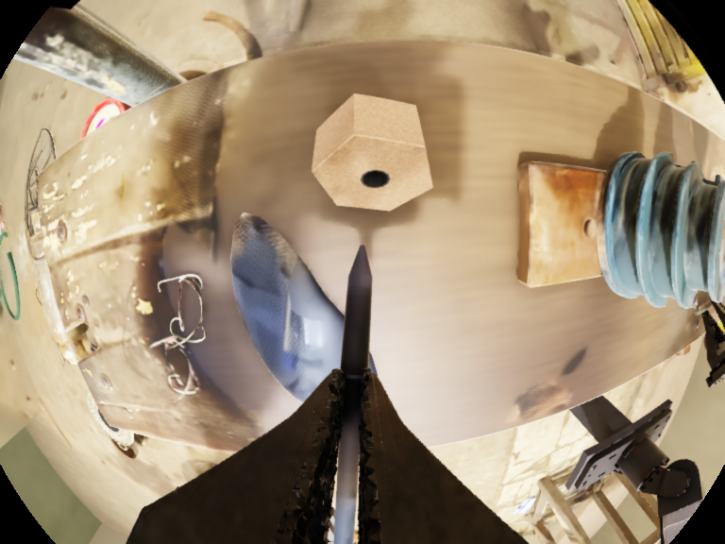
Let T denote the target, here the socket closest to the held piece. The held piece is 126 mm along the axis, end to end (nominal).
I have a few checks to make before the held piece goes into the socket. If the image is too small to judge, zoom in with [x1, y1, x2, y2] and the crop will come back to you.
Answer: [300, 110, 500, 310]
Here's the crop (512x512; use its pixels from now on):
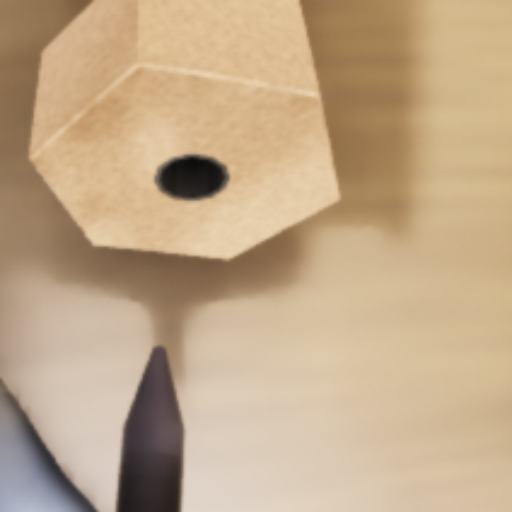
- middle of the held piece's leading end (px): x=159, y=348
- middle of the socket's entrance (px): x=192, y=178
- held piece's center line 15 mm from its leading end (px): x=152, y=445
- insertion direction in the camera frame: [-0.01, -0.94, 0.35]
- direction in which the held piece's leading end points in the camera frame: [0.06, -0.95, 0.30]
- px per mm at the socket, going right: 5.8
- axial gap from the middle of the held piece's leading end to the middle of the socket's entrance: 32 mm
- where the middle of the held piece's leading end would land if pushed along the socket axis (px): x=156, y=178
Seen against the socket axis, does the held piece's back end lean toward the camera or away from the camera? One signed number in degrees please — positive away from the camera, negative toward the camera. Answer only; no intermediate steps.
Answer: 3
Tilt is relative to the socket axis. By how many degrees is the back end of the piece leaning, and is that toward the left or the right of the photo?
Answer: 4°, toward the left.
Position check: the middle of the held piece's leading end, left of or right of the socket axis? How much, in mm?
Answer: 6 mm left
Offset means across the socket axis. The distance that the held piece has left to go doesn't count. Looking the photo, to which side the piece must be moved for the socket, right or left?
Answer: Right
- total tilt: 5 deg
